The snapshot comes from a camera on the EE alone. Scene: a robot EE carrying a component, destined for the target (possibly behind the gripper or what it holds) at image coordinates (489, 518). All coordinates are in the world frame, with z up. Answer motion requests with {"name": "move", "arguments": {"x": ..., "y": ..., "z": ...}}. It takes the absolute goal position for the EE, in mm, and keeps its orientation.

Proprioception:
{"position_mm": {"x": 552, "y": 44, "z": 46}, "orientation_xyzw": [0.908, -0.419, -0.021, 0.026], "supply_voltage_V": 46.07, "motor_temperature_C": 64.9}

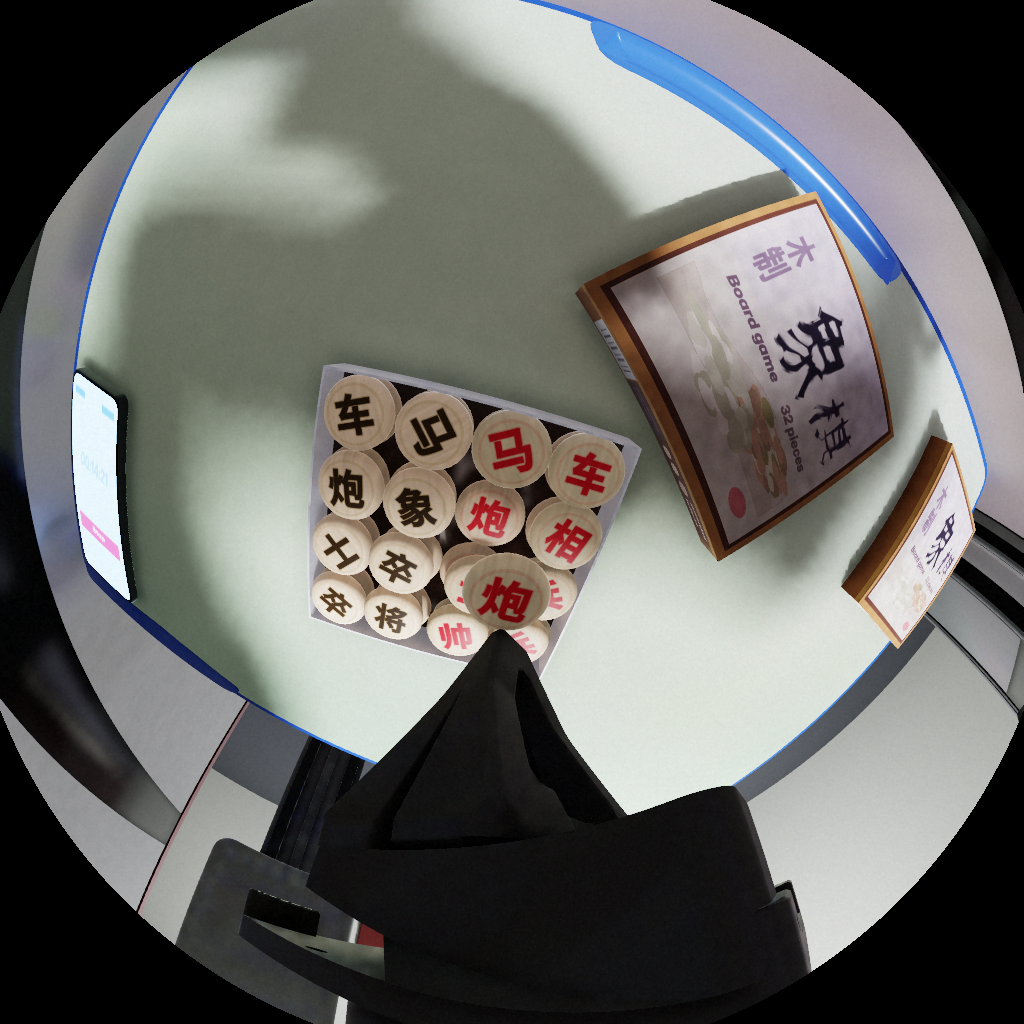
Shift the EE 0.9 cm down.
{"name": "move", "arguments": {"x": 552, "y": 44, "z": 37}}
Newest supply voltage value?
46.07 V
